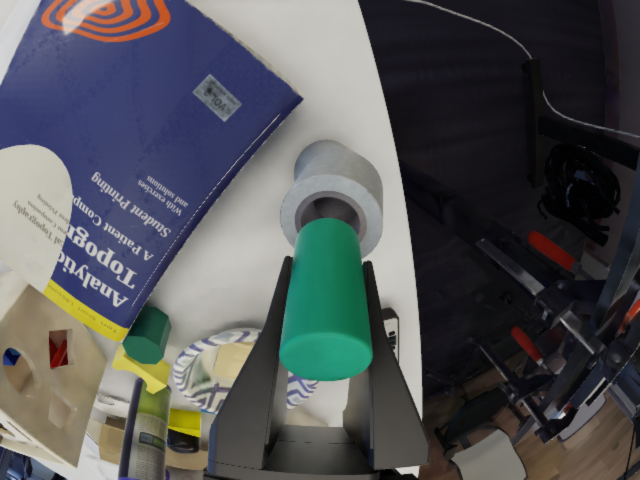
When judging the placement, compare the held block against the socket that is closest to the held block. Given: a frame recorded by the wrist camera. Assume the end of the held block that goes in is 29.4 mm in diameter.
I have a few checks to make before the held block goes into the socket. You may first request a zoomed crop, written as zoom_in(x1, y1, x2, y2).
zoom_in(170, 110, 470, 410)
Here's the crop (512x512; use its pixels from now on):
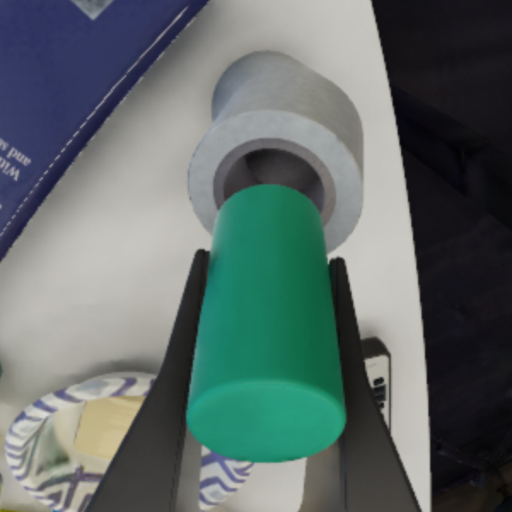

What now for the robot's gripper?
Tilt the held block's tail end 9° left, pivoting on its leading end. Move the held block 1 mm left. Then slide it straight in.

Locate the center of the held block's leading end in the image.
(268, 229)

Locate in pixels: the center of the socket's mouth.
(273, 195)

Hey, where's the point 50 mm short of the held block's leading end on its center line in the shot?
(267, 380)

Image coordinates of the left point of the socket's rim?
(223, 180)

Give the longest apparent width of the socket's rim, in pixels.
103 px

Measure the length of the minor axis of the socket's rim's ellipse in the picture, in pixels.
88 px

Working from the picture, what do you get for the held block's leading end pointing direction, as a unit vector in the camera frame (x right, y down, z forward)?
[0.02, -0.57, 0.82]

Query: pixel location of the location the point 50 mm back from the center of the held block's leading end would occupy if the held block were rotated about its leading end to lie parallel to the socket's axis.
(225, 372)

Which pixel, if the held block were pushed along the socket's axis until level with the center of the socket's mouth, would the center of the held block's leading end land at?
(278, 195)
